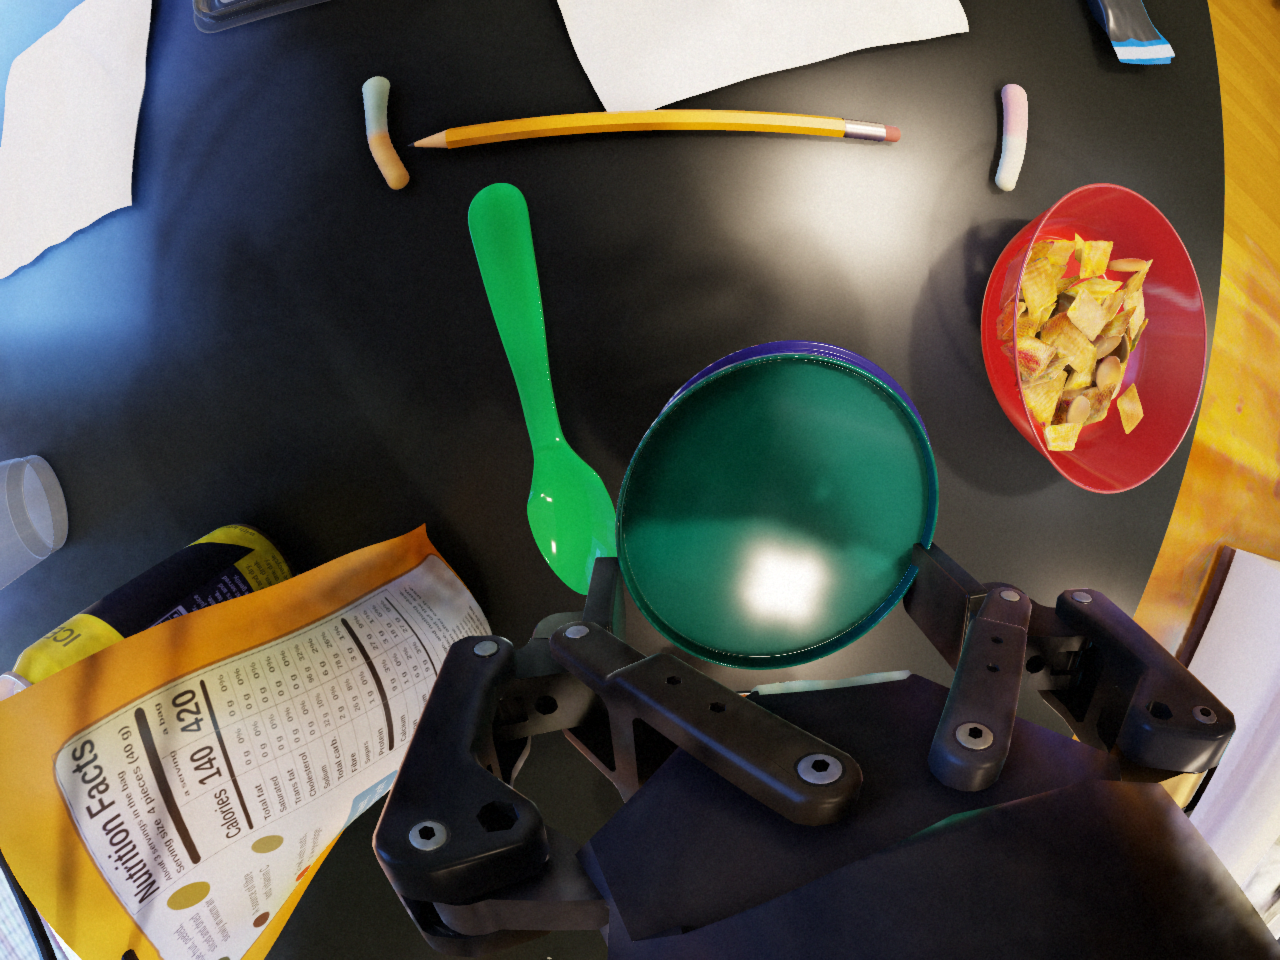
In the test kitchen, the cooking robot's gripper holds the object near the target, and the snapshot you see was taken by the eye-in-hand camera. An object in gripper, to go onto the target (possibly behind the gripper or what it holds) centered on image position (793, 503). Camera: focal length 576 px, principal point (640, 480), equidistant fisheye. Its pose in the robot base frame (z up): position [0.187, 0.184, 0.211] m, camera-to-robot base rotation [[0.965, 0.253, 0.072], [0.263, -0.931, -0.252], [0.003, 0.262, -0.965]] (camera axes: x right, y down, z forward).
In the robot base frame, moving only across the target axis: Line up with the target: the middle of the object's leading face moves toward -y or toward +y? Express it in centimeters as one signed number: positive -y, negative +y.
-0.38
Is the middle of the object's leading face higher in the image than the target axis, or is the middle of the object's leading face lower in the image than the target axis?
Lower
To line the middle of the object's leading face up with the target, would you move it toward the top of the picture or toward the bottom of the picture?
Up
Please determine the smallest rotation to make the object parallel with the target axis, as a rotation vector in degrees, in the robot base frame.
[-1, 1, 0]
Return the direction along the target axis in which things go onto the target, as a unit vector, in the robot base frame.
[0.00, 0.00, -1.00]
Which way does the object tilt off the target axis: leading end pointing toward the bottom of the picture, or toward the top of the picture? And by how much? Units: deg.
1° up
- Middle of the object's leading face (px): (782, 518)
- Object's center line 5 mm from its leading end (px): (786, 524)
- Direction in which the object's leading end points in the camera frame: [0.01, -0.28, 0.96]
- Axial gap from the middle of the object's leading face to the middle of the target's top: 0.38 cm
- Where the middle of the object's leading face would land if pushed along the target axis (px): (778, 513)
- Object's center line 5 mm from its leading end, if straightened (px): (786, 524)
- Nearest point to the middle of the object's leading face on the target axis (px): (796, 508)
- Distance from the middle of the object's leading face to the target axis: 0.49 cm
